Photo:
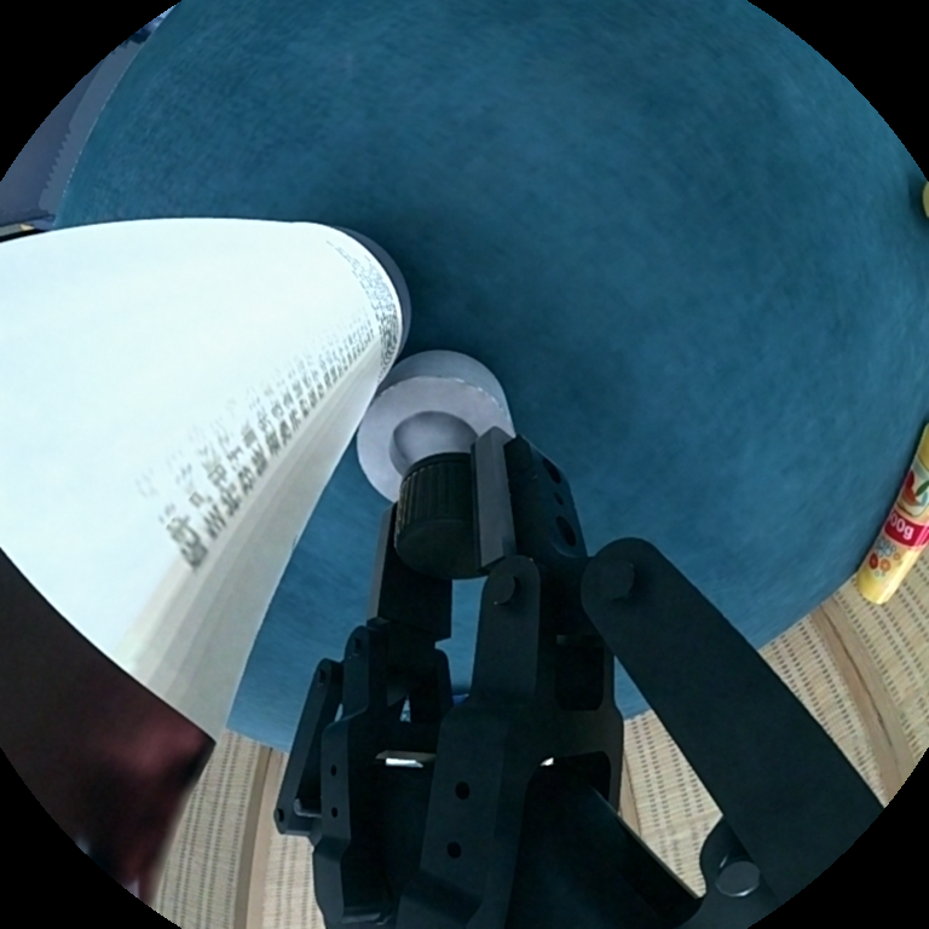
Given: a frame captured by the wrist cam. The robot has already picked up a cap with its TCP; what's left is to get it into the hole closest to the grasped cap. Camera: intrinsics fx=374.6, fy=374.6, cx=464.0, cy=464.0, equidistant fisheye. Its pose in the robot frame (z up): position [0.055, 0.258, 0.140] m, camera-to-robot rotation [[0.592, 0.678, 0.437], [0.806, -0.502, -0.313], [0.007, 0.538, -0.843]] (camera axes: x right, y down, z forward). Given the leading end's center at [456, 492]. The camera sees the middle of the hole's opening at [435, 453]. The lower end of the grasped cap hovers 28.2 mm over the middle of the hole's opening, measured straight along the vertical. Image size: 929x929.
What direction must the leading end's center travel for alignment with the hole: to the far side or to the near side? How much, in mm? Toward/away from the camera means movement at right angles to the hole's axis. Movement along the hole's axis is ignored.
5 mm to the far side
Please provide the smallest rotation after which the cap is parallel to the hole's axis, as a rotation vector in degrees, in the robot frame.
[-7, -10, 0]
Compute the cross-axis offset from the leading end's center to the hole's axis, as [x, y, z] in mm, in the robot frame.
[-0.8, -8.8, 0.0]
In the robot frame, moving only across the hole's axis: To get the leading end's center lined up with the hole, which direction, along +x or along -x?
-x
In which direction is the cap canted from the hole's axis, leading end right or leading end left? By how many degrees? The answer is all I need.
2° left
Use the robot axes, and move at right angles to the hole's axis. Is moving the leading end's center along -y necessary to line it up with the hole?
yes
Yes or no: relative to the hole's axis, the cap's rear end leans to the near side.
no
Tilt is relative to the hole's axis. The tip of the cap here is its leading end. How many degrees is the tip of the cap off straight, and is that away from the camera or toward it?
12°, toward the camera
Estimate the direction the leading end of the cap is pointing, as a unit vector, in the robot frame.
[-0.18, 0.12, -0.98]
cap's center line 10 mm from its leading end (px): [456, 521]
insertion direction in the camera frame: [-0.01, -0.54, 0.84]
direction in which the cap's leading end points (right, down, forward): [-0.02, -0.70, 0.71]
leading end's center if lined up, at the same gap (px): [429, 505]
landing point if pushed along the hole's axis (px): [457, 441]
